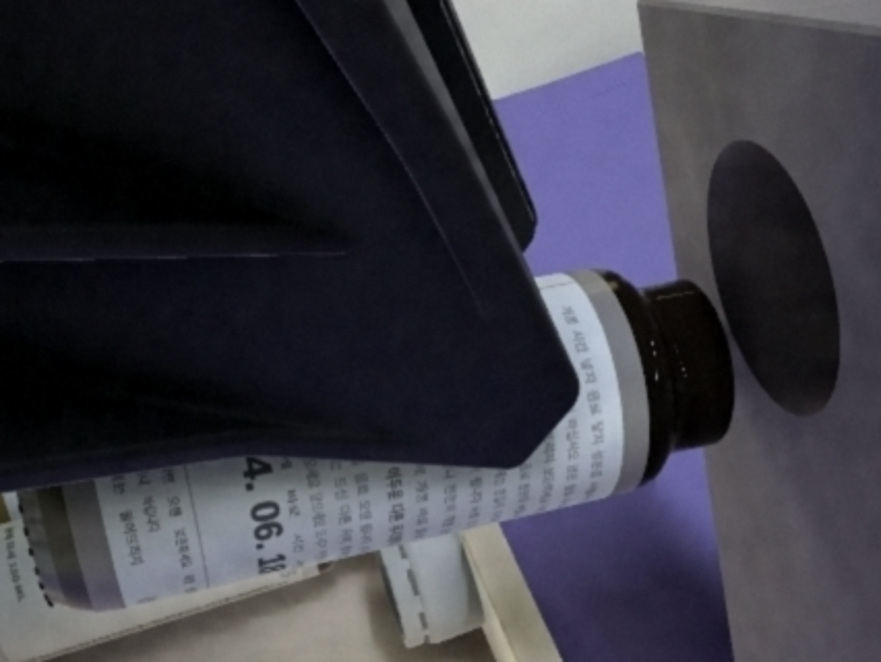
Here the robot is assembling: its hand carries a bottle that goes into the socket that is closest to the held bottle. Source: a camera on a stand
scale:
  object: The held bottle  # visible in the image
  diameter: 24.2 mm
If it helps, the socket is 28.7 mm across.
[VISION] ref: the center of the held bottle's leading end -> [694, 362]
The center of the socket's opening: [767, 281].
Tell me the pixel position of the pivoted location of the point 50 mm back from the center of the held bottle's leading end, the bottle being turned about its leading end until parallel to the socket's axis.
[246, 497]
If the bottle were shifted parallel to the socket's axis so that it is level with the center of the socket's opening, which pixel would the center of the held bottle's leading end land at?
[748, 346]
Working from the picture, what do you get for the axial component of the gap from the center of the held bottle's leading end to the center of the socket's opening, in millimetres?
6.5 mm
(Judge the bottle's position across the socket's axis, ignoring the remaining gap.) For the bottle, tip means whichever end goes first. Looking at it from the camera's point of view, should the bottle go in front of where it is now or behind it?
front
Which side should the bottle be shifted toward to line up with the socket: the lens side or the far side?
the lens side
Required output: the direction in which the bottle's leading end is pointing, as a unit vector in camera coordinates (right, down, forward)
[0.95, -0.20, 0.24]
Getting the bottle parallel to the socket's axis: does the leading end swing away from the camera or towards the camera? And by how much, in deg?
Towards, 6 degrees
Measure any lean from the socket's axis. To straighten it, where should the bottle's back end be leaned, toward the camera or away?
It should be leaned away from the camera.
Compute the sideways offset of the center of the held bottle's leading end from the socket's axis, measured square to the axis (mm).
11.6 mm
